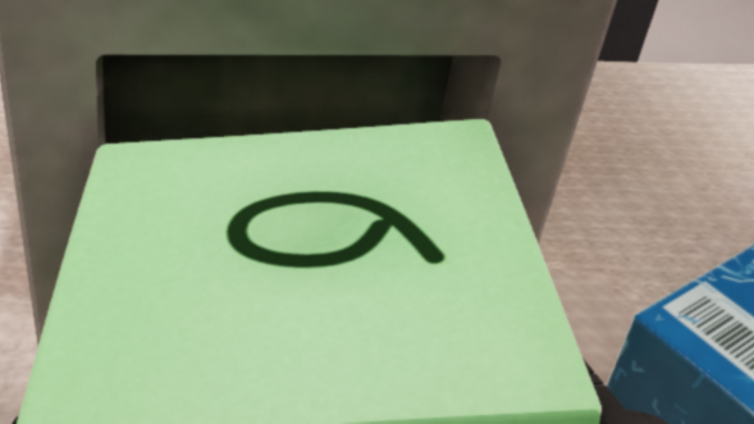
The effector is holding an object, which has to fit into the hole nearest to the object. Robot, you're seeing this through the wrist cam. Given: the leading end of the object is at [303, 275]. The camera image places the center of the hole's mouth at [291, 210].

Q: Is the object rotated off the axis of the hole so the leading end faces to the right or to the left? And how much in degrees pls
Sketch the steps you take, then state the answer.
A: Leading end at [303, 275]
30 mm back along its center line: [308, 388]
If it were straight, that would be at [328, 397]
The difference has a component of 17.5 px to the left
At about 5.79 px/mm, that's 17.5 / 5.79 = 3.0 mm
Its back end leans asin(3.0 / 30) = 6° that way, so its leading end points to the right
Answer: 6° right
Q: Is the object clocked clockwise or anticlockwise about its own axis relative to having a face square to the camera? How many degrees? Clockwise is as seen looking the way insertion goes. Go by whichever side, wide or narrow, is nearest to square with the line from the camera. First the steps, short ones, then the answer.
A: Across its leading end, its midline runs from [126, 286] to [479, 263]
Square to the camera, that would run from [125, 284] to [478, 266]
So it's rolled about 1° anticlockwise
Answer: 1° anticlockwise
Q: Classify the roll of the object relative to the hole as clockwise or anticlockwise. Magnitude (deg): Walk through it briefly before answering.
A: Across its leading end, its midline runs from [126, 286] to [479, 263]
Matched to the hole, that would run from [124, 268] to [476, 281]
So it's rolled about 7° anticlockwise
Answer: 7° anticlockwise
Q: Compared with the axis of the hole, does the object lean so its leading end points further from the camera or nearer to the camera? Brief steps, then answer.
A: If it were straight, the object would be seen about 46° from end-on
It's seen about 40° from end-on
Its back end leans 46 - 40 = 6° nearer to the camera, so its leading end points further from the camera
Answer: further
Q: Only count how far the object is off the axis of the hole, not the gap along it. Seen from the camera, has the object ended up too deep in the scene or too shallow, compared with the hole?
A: Too deep
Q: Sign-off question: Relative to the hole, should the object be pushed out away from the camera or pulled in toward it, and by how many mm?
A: In toward the camera, 7.5 mm
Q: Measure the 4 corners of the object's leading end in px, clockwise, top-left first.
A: [95, 138], [488, 114], [471, 383], [151, 406]
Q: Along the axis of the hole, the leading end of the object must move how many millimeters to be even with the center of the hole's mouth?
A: 11.4 mm
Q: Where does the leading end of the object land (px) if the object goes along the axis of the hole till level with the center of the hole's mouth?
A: [296, 236]
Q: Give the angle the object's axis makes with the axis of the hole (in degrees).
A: 8
